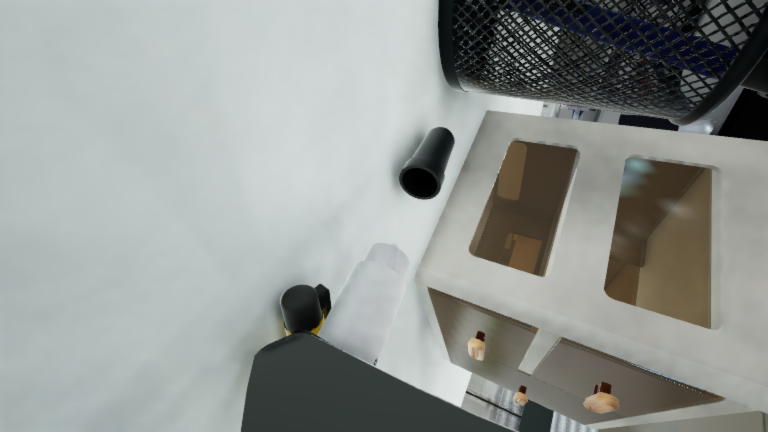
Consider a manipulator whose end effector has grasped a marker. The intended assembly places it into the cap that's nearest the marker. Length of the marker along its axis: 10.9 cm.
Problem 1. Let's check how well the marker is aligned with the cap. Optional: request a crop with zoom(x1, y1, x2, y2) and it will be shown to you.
zoom(230, 80, 560, 410)
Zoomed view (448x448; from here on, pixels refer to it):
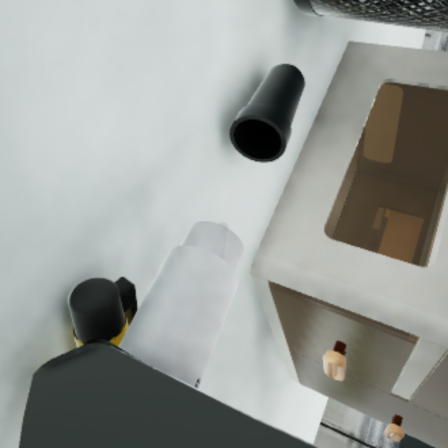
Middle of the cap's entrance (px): (257, 140)
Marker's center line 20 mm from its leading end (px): (189, 300)
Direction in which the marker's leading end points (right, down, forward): [0.36, -0.68, 0.64]
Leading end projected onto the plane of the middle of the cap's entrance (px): (267, 131)
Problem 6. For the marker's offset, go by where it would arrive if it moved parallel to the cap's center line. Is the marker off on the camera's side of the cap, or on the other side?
the camera's side
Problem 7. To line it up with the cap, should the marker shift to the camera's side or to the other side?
the other side
